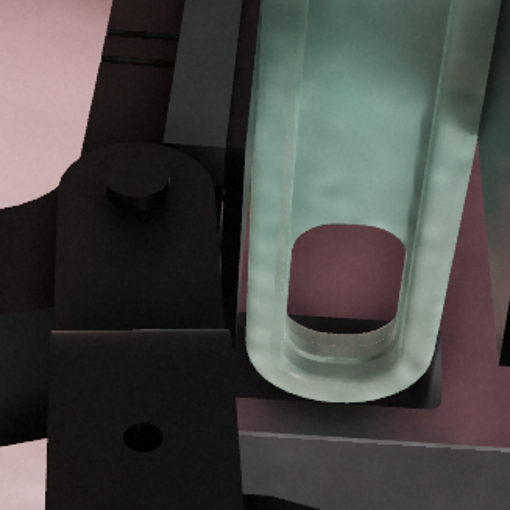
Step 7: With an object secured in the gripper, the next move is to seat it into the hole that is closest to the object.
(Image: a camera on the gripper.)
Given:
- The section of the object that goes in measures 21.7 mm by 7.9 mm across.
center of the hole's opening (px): (334, 359)
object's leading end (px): (333, 379)
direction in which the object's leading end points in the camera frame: [-0.04, 0.72, 0.70]
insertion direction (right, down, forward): [-0.03, 0.63, 0.78]
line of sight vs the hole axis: 31.1°
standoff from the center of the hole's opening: 3.4 mm
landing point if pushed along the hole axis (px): (332, 394)
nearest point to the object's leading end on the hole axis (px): (336, 344)
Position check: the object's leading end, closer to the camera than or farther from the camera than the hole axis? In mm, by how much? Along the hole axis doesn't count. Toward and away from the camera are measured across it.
closer, 4.7 mm
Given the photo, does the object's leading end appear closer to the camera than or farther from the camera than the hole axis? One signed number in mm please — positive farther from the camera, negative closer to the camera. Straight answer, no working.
-4.7
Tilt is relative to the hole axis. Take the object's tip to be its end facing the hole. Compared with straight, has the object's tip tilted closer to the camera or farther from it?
Closer to the camera.
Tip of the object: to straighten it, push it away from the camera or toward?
Away
